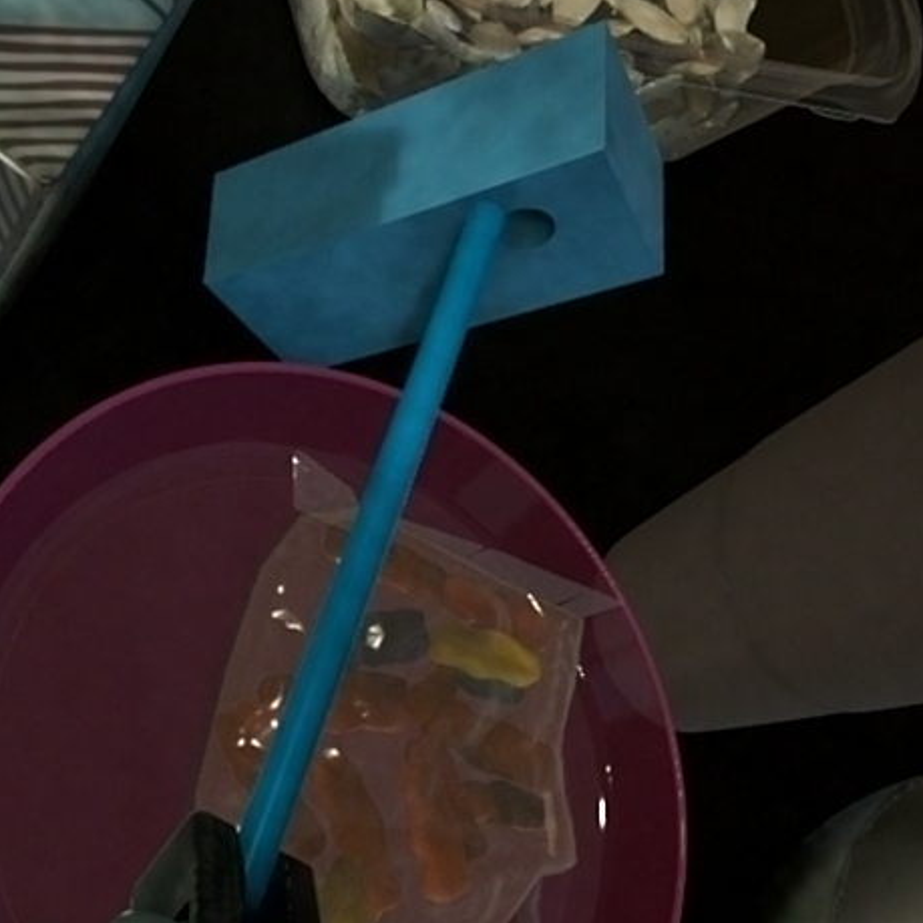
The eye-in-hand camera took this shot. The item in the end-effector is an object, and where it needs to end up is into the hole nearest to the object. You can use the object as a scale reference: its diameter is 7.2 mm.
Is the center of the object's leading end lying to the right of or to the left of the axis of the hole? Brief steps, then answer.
Leading end at [489, 213], hole at [524, 229]
Gap along the axis ≈ 3.1 mm
Pushed straight in, it lands at [489, 200]
Its miss has a component of 35.7 px to the left
Scale that way ≈ 5.14 px/mm
Offset = 35.7 / 5.14 = 6.9 mm
Final answer: Left
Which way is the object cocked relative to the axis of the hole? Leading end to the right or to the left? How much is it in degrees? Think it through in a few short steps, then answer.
Leading end at [489, 213]
50 mm back along its center line: [412, 422]
If it were straight, that would be at [480, 445]
The difference has a component of 67.7 px to the left
At about 5.53 px/mm, that's 67.7 / 5.53 = 12.2 mm
Its tail end leans asin(12.2 / 50) = 14° that way, so its leading end points to the right
Final answer: Right, 14°
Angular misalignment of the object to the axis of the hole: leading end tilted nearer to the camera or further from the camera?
Further
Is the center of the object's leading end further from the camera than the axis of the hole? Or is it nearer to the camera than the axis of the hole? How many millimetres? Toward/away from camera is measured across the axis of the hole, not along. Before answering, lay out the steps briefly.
Leading end at [489, 213], hole at [524, 229]
Gap along the axis ≈ 3.1 mm
Pushed straight in, it lands at [489, 200]
Its miss has a component of 30.8 px nearer to the camera
Scale that way ≈ 3.49 px/mm
Offset = 30.8 / 3.49 = 8.8 mm
Final answer: Nearer, 8.8 mm
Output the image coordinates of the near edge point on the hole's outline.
[525, 208]
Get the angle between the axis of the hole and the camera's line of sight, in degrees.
52°
